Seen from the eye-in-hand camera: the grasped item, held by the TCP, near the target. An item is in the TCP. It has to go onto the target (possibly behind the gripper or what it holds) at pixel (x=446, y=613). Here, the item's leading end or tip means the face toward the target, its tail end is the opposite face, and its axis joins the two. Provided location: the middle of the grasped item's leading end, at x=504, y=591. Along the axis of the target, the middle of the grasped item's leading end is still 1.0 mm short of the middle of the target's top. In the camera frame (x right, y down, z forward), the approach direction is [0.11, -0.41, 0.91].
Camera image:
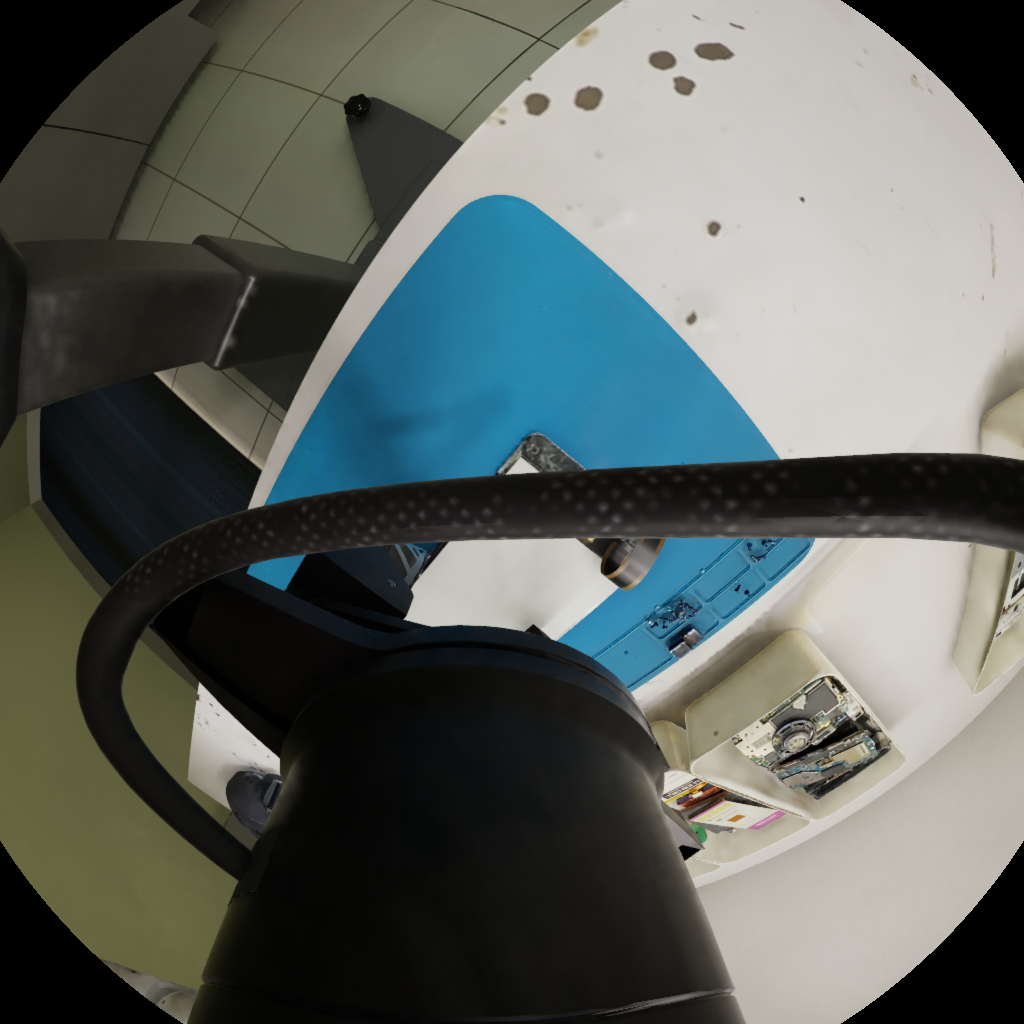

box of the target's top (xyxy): [210, 173, 831, 791]
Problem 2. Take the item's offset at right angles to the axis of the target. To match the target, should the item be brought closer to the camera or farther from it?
Farther
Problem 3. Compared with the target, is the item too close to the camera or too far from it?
Too close
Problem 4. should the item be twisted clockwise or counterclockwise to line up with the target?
clockwise
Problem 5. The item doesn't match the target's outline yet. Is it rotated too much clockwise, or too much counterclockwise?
It's rotated too much counterclockwise.
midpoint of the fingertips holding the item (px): x=483, y=590
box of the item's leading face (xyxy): [371, 440, 672, 701]
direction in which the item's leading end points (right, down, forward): [0.10, -0.41, 0.91]
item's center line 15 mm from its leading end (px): x=500, y=613
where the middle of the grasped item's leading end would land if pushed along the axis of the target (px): x=504, y=590
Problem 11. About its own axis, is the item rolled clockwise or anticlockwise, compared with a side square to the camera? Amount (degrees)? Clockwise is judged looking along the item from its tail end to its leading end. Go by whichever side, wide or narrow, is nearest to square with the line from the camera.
clockwise, 28.7°
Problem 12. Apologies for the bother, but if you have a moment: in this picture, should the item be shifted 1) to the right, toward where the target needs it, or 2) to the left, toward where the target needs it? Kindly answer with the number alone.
2
